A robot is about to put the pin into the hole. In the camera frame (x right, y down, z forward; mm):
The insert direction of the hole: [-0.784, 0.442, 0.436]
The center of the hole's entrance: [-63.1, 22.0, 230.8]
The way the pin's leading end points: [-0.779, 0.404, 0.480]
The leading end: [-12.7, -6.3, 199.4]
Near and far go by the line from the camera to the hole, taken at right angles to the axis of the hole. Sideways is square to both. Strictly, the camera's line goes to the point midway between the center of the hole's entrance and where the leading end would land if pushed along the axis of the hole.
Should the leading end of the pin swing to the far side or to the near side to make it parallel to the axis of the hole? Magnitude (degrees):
near side, 3°
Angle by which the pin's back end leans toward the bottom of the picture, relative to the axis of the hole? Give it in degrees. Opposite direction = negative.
+2
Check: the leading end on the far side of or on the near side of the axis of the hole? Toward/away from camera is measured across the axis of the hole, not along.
near side
